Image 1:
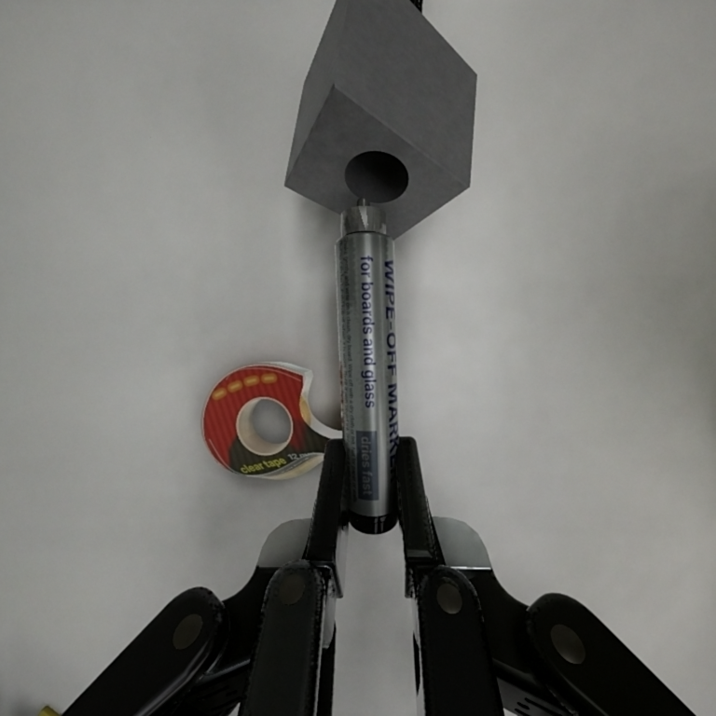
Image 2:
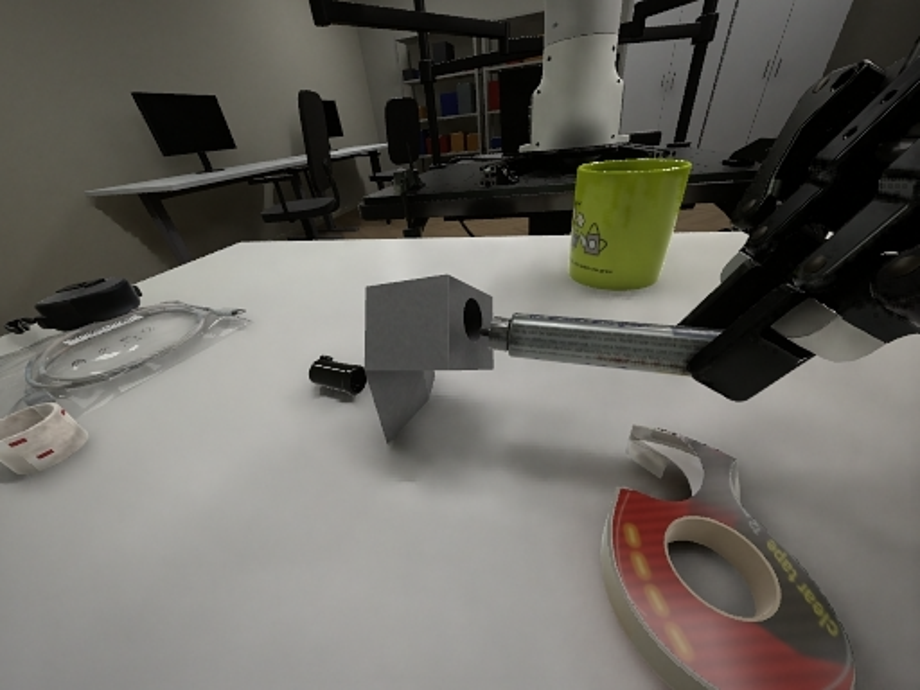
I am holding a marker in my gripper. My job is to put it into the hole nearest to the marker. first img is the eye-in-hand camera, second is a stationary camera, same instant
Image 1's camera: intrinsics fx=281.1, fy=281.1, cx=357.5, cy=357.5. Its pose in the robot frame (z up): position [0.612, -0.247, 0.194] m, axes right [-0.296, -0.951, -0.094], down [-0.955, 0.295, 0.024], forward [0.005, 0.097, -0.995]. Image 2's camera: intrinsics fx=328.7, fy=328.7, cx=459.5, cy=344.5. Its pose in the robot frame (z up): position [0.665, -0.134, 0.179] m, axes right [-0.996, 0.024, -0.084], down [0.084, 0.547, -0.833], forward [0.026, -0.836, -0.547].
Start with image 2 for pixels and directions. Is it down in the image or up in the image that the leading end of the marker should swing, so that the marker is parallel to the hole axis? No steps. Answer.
Down
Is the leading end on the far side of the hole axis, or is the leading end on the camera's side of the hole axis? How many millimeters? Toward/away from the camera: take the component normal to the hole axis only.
1.7 mm to the camera's side
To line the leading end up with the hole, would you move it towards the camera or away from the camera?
Away
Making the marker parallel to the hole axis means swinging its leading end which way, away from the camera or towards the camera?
Away
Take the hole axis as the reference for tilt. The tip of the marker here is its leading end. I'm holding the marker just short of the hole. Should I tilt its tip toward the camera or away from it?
Away from the camera.
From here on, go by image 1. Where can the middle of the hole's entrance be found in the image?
[376, 179]
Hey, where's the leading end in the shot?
[363, 196]
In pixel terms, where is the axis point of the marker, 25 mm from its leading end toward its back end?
[365, 278]
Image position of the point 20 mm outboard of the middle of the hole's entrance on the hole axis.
[368, 240]
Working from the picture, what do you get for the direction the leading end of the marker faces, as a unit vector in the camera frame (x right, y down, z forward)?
[-0.04, -1.00, -0.07]
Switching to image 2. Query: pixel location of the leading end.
[479, 330]
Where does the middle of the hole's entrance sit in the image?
[473, 320]
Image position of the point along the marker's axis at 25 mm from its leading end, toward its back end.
[538, 336]
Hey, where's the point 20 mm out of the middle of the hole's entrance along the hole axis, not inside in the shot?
[517, 316]
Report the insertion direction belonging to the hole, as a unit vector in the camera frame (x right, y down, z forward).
[-0.89, 0.03, 0.46]
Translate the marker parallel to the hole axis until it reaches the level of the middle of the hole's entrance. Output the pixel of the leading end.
[472, 331]
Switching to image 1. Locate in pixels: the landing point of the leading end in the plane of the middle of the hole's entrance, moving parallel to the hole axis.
[364, 188]
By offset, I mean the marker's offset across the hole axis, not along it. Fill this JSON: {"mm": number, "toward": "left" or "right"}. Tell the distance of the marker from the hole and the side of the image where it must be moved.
{"mm": 3.3, "toward": "right"}
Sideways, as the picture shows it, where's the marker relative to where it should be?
Too far left
